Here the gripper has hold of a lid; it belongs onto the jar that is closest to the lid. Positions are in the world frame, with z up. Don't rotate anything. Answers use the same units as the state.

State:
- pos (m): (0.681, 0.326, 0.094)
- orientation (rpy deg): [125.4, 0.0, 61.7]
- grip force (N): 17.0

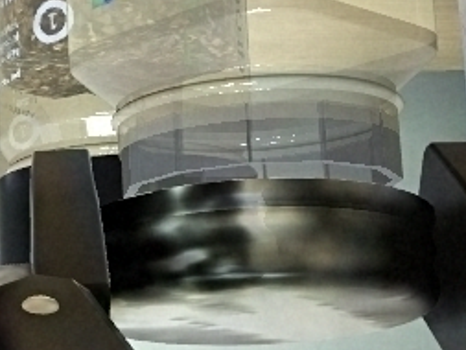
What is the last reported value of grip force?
17.0 N
